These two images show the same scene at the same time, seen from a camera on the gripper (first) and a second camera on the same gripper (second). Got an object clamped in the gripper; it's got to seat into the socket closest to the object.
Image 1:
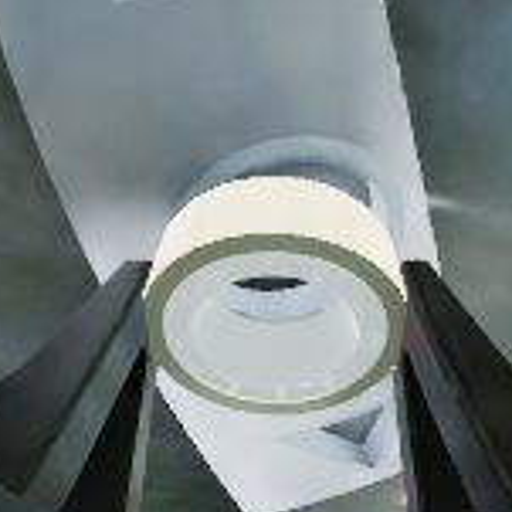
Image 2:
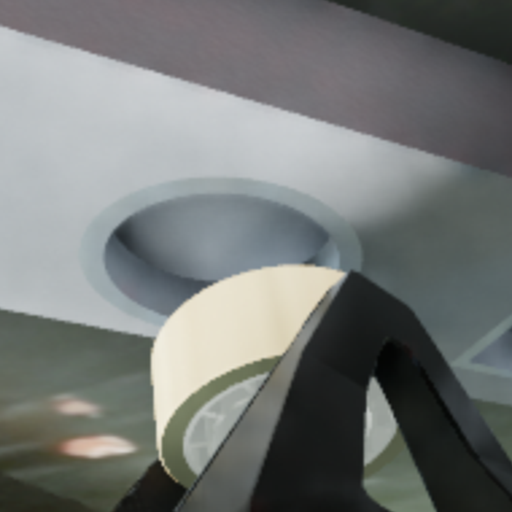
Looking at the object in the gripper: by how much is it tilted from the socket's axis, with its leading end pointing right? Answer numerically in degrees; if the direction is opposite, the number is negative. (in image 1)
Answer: 13
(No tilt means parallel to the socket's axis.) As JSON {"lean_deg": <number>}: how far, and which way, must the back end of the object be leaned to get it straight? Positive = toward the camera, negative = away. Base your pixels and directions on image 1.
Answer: {"lean_deg": -4}
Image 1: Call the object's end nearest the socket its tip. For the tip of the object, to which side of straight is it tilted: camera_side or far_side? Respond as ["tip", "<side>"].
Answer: ["tip", "far_side"]
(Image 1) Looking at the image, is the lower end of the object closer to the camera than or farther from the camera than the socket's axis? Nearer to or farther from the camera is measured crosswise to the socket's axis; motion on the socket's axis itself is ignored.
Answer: closer
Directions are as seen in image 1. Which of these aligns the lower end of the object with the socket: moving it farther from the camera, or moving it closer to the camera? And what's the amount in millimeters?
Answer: 8 mm farther
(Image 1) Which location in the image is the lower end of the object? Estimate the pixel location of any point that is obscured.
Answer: [276, 274]
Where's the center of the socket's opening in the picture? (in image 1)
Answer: [291, 243]
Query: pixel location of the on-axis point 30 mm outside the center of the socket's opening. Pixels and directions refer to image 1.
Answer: [333, 332]
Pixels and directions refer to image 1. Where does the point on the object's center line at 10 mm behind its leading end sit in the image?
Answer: [275, 308]
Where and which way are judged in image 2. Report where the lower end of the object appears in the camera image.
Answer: [275, 351]
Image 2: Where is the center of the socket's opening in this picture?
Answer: [222, 265]
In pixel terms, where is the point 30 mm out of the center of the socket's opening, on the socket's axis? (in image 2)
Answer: [218, 417]
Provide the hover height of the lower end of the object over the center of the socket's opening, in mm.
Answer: 19
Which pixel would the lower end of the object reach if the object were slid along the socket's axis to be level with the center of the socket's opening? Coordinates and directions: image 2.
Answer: [274, 259]
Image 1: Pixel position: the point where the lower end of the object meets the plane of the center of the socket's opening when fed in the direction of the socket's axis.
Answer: [257, 222]
